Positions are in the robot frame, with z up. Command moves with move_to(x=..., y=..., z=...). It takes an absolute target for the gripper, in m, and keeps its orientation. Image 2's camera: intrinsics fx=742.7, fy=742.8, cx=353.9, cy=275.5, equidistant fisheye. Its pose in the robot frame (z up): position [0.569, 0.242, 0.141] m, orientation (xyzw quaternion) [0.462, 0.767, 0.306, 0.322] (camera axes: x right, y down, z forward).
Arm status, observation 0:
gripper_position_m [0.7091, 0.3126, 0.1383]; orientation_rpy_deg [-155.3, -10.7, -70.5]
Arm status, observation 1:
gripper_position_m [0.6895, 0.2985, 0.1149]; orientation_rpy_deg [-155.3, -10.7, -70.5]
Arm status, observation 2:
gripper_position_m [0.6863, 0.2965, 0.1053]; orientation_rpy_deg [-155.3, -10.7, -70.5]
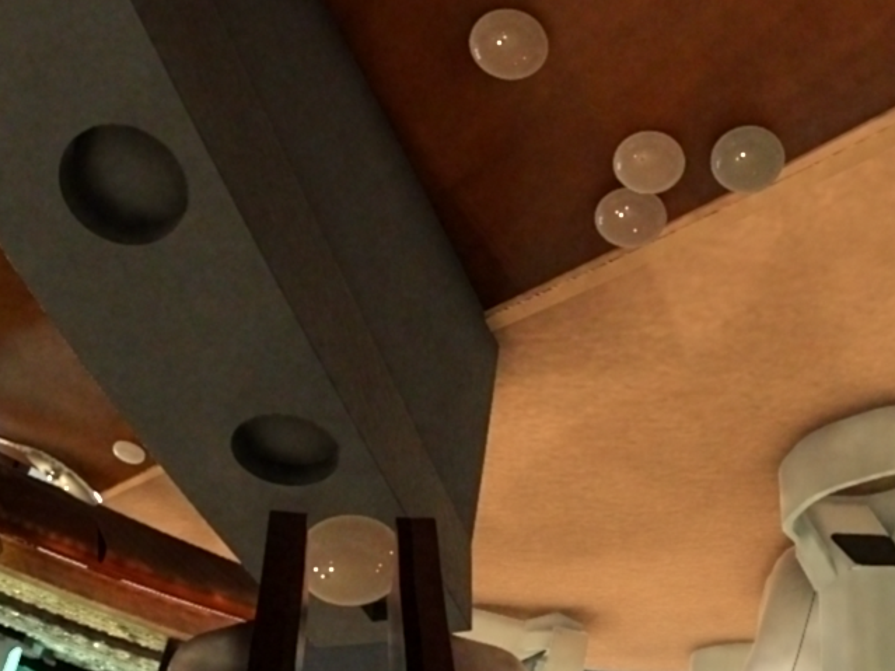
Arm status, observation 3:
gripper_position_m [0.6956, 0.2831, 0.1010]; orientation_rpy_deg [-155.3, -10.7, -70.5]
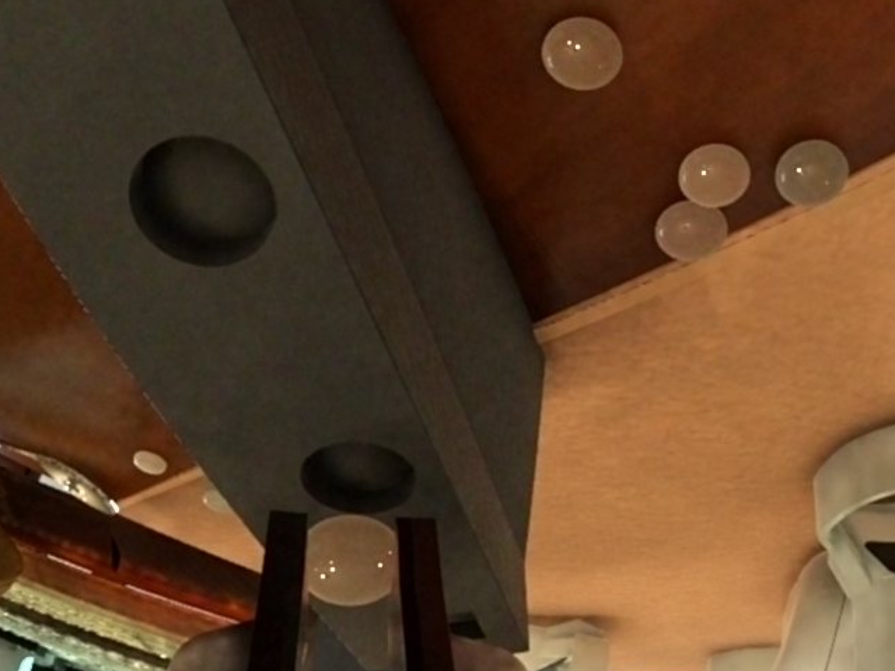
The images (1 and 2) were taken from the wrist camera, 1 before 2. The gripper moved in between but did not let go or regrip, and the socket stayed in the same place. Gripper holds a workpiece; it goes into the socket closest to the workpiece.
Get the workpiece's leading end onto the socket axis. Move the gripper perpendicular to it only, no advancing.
move_to(x=0.6920, y=0.2817, z=0.0998)
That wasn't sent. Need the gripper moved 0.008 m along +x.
move_to(x=0.7036, y=0.2831, z=0.1010)
